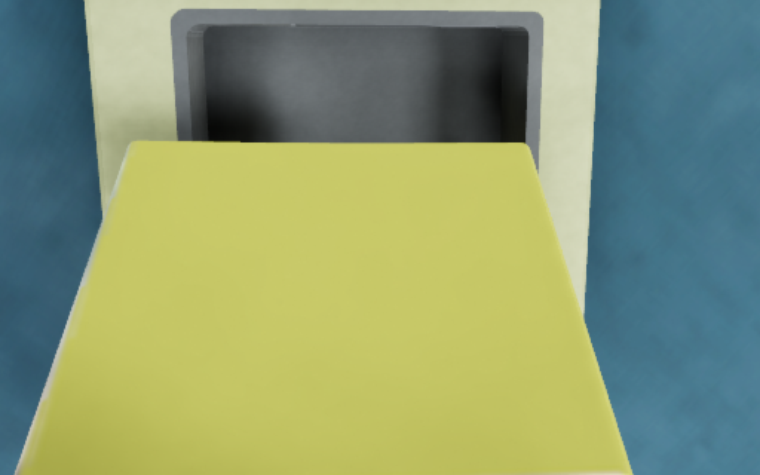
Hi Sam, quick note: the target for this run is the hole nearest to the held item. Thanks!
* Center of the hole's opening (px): (362, 191)
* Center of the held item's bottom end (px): (331, 278)
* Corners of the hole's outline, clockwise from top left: (185, 24), (529, 22), (519, 340), (204, 350)
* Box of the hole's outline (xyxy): [185, 22, 529, 350]
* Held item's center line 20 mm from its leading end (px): (332, 353)
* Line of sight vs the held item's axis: 43.8°
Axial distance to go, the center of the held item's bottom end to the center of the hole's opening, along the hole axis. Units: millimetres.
Hard to tell when looking along the axis: about 10 to 29 mm. A side view would help.
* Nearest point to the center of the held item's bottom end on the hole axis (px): (366, 208)
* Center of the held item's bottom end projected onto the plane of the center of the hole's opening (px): (330, 255)
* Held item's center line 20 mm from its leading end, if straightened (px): (333, 309)
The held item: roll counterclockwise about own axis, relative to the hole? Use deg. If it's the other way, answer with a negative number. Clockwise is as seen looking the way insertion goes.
-0.2
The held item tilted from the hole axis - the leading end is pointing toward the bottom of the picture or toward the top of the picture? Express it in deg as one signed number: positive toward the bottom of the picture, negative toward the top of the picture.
-27.7
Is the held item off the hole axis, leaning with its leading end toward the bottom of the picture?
No
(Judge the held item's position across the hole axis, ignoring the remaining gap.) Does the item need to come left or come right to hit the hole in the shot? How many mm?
Right, 7 mm
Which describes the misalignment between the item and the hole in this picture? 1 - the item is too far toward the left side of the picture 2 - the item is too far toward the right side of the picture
1
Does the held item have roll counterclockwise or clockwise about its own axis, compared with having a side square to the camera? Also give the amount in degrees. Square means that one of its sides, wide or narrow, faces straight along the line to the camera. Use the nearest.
0.5° counterclockwise
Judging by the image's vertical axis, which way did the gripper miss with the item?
Down
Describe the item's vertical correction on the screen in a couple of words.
Move it up
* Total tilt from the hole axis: 27.7°
